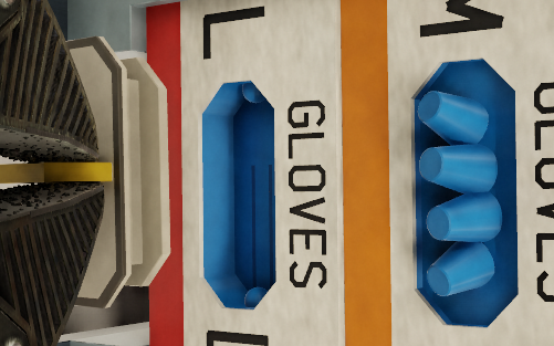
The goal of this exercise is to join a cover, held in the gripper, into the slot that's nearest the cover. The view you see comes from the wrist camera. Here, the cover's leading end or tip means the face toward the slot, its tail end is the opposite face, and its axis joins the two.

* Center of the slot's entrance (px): (236, 194)
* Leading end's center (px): (132, 172)
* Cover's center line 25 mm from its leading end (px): (32, 173)
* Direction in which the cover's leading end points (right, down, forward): [0.60, -0.02, 0.80]
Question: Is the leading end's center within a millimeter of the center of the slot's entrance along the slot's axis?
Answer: No
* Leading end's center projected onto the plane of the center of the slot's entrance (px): (241, 173)
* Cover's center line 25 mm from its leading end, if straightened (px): (36, 171)
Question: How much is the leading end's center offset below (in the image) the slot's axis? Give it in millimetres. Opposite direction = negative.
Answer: -5.4
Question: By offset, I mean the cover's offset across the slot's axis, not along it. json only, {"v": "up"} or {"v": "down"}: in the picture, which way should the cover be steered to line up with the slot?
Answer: {"v": "down"}
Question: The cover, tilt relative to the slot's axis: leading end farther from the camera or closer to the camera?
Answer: Closer
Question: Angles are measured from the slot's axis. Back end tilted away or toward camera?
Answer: away
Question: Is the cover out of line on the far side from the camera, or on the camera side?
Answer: On the camera side, 1.9 mm.
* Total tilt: 3°
